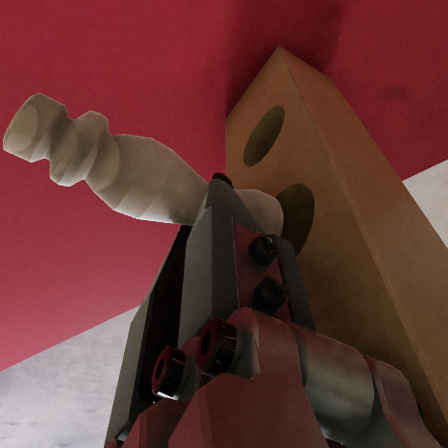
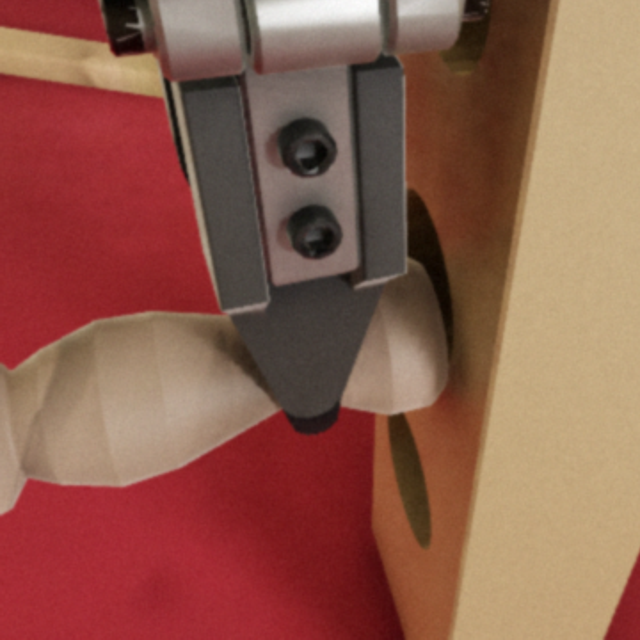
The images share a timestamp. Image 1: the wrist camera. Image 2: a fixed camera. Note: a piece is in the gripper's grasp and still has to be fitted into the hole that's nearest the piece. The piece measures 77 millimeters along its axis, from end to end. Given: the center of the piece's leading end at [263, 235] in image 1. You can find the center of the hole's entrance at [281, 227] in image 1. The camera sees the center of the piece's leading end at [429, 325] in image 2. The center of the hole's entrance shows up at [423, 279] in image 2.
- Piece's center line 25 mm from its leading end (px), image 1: [193, 199]
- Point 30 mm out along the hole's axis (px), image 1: [192, 184]
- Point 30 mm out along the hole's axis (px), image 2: [216, 313]
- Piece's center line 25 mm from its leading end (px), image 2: [255, 358]
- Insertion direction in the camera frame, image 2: [0.91, -0.16, 0.38]
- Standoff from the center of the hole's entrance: 1.1 mm
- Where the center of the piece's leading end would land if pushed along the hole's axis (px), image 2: [436, 324]
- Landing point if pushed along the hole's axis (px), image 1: [266, 236]
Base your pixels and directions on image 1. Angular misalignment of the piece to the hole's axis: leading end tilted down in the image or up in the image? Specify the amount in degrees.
1 deg down
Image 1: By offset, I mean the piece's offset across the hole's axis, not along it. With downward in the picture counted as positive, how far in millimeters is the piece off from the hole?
+4.3 mm
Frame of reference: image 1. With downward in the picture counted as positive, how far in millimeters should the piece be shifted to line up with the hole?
-4.3 mm
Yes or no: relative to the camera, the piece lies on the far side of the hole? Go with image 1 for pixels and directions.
Yes
